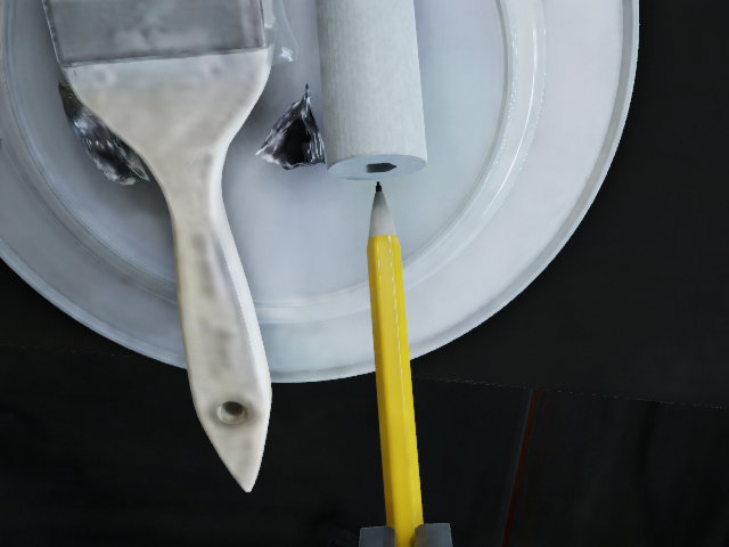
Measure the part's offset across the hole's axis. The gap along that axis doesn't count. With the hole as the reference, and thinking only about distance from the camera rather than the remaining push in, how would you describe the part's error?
Further from the camera than the target
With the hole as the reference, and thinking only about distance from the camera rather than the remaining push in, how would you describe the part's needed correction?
Closer to the camera
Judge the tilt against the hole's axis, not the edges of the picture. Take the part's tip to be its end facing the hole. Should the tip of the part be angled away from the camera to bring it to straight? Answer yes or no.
no
